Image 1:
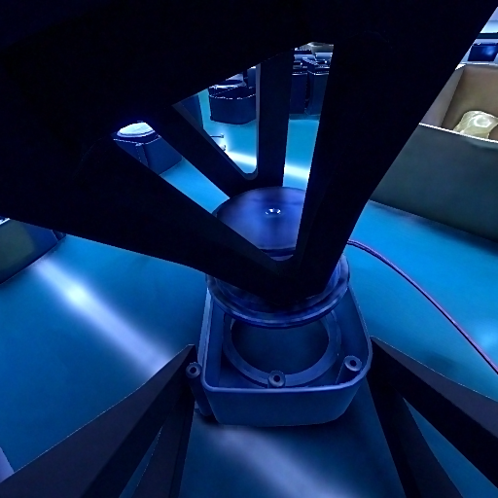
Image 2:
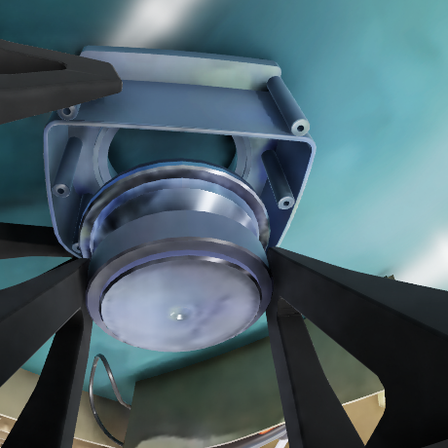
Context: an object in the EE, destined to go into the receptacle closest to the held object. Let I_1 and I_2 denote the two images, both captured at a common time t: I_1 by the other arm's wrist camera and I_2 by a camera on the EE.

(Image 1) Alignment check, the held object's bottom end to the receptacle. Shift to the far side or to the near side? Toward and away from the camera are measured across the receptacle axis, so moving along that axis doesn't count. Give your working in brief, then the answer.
Image 1: leading end at [275, 271], receptacle at [281, 293]
Image 2: leading end at [174, 236], receptacle at [174, 209]
Let g be the gap along the axis, d the offset away from image 1's camera, and s the offset to the right in image 1
s ≈ -2.7 mm
In image 1 it looks 8.3 mm out along the axis: 0.65 g + 0.76 d + 0.01 s = 8.3
In image 2 it looks -0.5 mm across the axis (right is positive): 0.97 d - 0.25 s = -0.5
Solving: g = 14.2 mm, d = -1.2 mm
Answer: Far side
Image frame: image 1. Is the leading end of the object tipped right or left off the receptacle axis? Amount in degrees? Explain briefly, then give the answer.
Leading end at [275, 271]
20 mm back along its center line: [273, 228]
If it were straight, that would be at [276, 228]
The difference has a component of 2.6 px left
At about 2.99 px/mm, that's 2.6 / 2.99 = 0.9 mm
Its back end leans asin(0.9 / 20) = 3° that way, so its leading end points right
Answer: 3 degrees right
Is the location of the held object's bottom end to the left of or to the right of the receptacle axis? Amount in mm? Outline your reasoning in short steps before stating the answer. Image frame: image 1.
Leading end at [275, 271], receptacle at [281, 293]
Gap along the axis ≈ 14.4 mm
Pushed straight in, it lands at [275, 295]
Its miss has a component of 6.4 px left
Scale that way ≈ 2.41 px/mm
Offset = 6.4 / 2.41 = 2.7 mm
Answer: 2.7 mm left
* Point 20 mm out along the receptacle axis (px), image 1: [283, 258]
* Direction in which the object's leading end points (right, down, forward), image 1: [0.09, 0.77, 0.63]
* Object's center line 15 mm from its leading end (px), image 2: [178, 277]
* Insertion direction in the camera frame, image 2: [0.00, -0.62, 0.79]
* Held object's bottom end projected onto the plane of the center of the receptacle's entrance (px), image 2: [172, 202]
